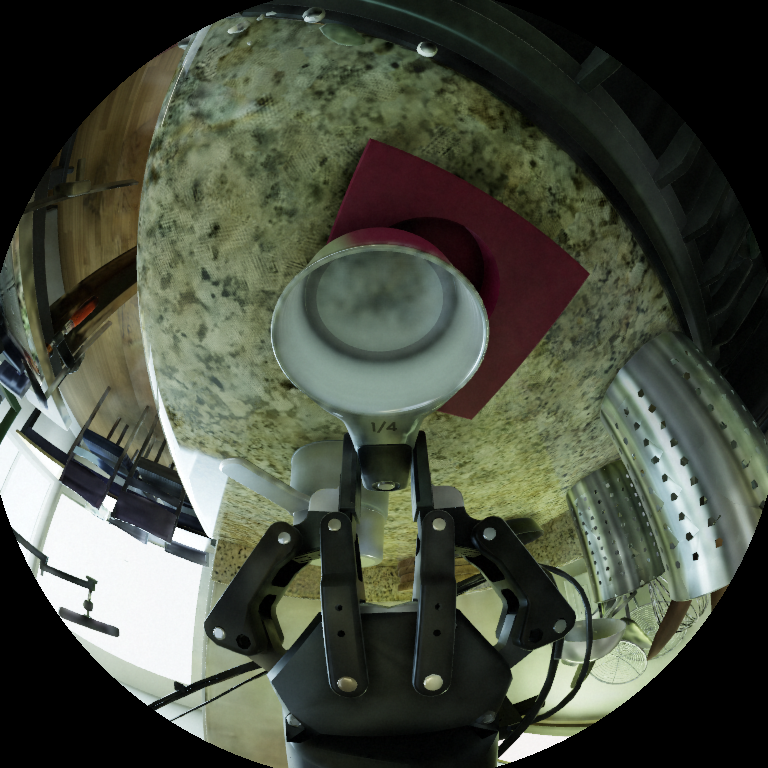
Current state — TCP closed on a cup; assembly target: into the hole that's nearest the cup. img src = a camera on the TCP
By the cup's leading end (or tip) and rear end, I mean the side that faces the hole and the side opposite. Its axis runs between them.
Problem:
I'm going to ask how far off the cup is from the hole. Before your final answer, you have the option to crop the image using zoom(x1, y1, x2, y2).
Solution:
zoom(110, 0, 570, 460)
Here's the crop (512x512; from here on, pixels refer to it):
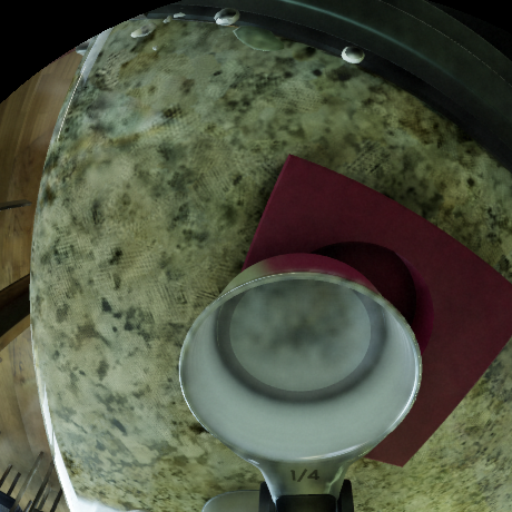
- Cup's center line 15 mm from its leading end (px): (300, 365)
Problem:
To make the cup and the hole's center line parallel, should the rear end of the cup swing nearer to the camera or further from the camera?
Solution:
Nearer
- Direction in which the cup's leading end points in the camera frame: [-0.02, -0.74, 0.67]
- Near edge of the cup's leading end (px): (275, 255)
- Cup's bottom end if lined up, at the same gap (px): (357, 337)
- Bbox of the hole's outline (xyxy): [265, 242, 433, 395]
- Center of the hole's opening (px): (352, 326)
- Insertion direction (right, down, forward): [-0.03, -0.68, 0.73]
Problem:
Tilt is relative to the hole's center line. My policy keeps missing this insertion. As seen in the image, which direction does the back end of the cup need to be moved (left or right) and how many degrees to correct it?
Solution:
Right, 2 degrees
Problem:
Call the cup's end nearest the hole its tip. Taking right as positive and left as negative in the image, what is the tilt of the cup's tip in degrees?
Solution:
2°
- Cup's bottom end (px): (300, 336)
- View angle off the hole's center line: 27°
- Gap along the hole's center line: 8.0 mm
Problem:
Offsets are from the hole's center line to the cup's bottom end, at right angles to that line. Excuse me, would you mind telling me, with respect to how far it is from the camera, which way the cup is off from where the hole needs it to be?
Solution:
Too near the camera
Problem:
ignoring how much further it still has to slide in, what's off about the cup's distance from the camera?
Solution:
it's too close
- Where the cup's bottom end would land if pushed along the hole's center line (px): (299, 326)
